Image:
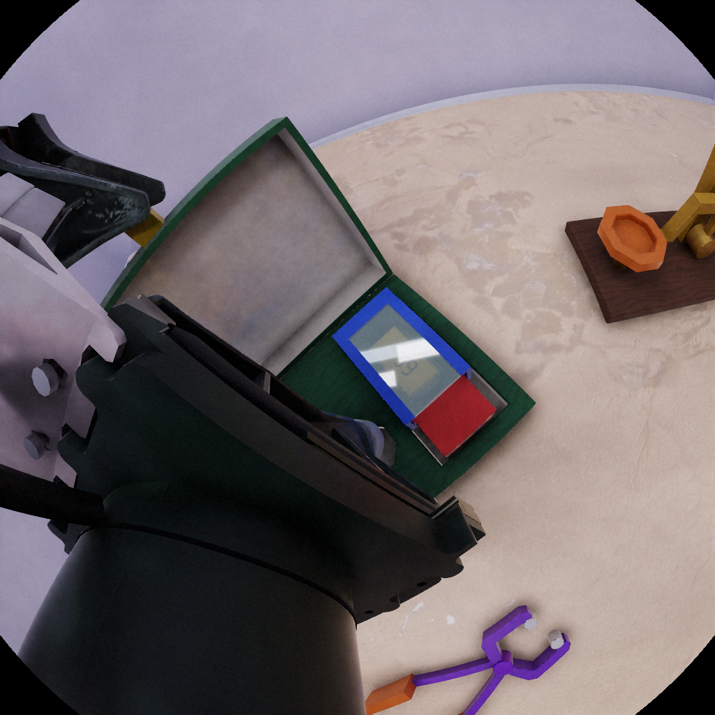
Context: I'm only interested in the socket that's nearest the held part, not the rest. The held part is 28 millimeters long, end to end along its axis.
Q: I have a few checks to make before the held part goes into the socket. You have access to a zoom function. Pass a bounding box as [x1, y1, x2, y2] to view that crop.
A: [300, 380, 420, 500]
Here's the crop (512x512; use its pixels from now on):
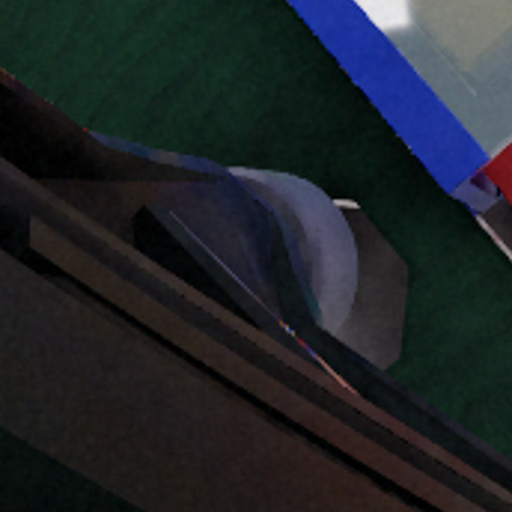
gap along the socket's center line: 4.3 mm
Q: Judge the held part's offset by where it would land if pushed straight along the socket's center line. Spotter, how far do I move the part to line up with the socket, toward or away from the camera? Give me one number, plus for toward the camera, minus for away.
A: +3.2 mm
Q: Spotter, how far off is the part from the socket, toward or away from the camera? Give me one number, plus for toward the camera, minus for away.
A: -3.2 mm
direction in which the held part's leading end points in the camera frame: [0.47, 0.23, 0.85]
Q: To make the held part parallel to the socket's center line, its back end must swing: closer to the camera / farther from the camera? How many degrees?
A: 5.6° closer
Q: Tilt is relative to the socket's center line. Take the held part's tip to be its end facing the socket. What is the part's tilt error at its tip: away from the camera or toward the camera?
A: The tip is off by 5.6° toward the camera.
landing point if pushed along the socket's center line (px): (282, 271)
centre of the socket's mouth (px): (298, 303)
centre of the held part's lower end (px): (271, 268)
